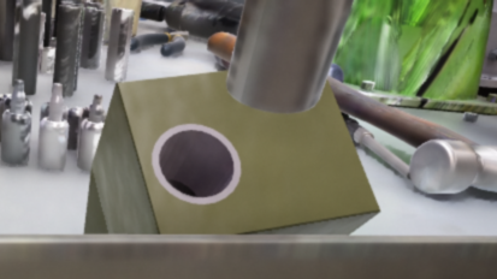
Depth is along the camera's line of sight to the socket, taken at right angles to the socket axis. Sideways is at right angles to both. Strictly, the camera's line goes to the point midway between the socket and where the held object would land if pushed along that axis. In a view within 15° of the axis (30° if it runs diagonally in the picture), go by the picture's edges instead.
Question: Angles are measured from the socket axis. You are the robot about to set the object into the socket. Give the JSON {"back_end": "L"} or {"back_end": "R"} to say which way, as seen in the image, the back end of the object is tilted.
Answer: {"back_end": "L"}
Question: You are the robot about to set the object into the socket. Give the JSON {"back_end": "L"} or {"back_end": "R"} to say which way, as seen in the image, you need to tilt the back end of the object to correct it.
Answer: {"back_end": "R"}
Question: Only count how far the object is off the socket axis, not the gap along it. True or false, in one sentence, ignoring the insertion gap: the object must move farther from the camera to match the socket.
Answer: True, it must move farther from the camera.
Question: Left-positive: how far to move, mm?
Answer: 5.2 mm
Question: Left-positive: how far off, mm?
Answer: -5.2 mm
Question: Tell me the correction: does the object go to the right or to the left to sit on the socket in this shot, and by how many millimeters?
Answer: To the left, 5.2 millimeters
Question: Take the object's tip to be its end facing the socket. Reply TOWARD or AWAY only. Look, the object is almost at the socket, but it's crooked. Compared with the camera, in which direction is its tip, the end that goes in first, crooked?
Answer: TOWARD
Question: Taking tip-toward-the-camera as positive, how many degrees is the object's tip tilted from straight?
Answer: 22 degrees
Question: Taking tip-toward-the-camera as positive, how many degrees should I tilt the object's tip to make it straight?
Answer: -22 degrees
